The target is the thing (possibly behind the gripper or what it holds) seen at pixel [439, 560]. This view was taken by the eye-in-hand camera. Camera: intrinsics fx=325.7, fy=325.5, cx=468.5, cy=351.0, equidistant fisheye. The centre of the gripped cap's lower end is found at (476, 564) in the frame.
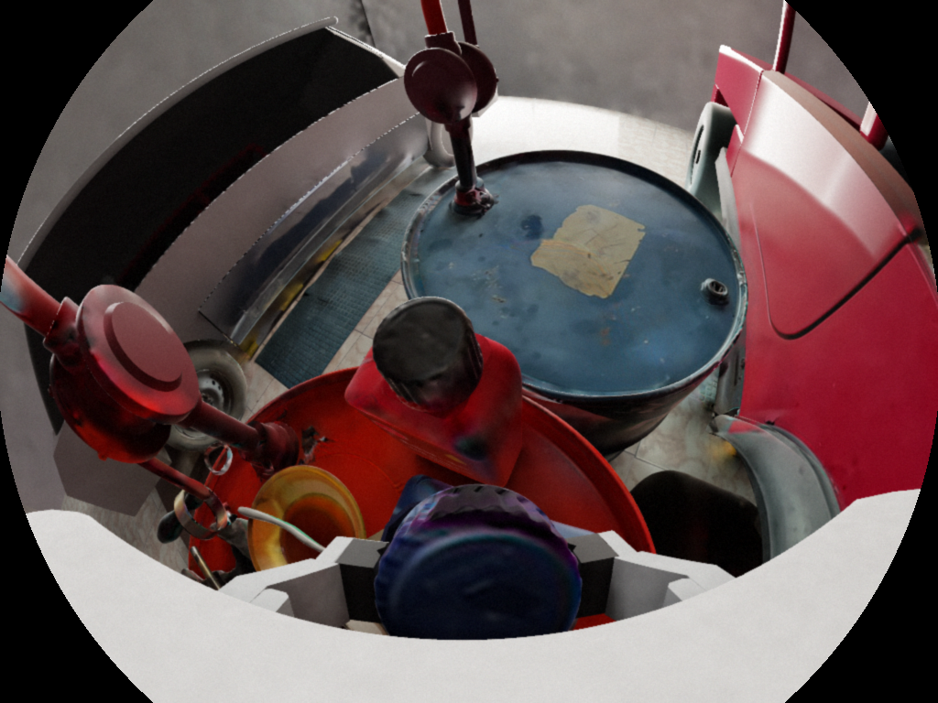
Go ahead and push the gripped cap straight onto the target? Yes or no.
No. Tilt the gripped cap's tail end 9° left and 14° up in the image, pivoting on its leading end. Shift the gripped cap 12.8 mm left. Then slide it straight on.
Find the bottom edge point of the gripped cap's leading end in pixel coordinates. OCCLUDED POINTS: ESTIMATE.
(475, 631)
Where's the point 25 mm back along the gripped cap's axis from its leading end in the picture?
(479, 603)
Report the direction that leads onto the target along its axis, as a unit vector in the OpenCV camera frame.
[0.15, 0.49, 0.86]
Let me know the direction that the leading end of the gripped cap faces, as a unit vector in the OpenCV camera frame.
[0.00, 0.28, 0.96]
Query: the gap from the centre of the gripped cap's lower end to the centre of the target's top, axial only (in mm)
8.6 mm
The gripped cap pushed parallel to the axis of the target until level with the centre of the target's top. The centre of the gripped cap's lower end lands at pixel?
(479, 560)
